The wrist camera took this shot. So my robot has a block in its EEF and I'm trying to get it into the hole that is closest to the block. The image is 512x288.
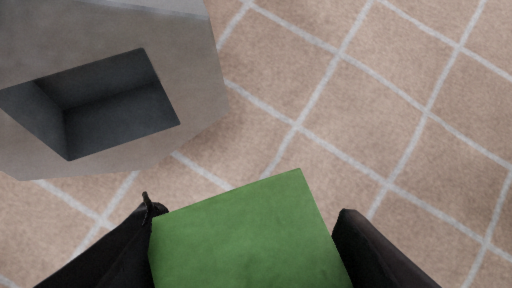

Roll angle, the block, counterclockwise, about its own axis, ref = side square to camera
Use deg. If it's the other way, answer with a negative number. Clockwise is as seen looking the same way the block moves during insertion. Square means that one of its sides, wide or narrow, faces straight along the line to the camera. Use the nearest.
-1

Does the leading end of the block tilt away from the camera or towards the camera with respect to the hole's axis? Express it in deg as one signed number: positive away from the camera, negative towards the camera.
-3

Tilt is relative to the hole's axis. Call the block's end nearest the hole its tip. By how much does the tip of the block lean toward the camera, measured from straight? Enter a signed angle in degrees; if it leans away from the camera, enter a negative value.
3°

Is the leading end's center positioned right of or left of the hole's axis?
right

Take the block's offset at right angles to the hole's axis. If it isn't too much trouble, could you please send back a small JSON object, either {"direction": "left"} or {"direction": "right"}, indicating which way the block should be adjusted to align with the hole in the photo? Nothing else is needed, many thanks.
{"direction": "left"}

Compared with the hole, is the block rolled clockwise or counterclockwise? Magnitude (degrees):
clockwise, 3°

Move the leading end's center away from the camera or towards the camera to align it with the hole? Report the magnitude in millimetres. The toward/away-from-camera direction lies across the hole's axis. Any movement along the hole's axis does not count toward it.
towards, 1 mm

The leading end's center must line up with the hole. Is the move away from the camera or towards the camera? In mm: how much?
towards, 1 mm

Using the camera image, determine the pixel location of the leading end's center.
(226, 211)

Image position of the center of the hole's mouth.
(100, 112)

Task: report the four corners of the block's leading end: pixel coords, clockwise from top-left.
(136, 218), (299, 162), (285, 206), (172, 246)

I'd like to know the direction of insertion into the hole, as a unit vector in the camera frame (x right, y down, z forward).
[-0.34, -0.83, 0.45]

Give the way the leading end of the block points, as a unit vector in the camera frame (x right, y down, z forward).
[-0.34, -0.85, 0.40]

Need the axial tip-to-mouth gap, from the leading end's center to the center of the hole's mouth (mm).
36 mm

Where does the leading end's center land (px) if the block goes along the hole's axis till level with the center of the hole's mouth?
(189, 97)

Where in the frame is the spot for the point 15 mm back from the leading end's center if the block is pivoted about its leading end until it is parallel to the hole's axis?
(246, 271)

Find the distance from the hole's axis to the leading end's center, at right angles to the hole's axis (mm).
25 mm
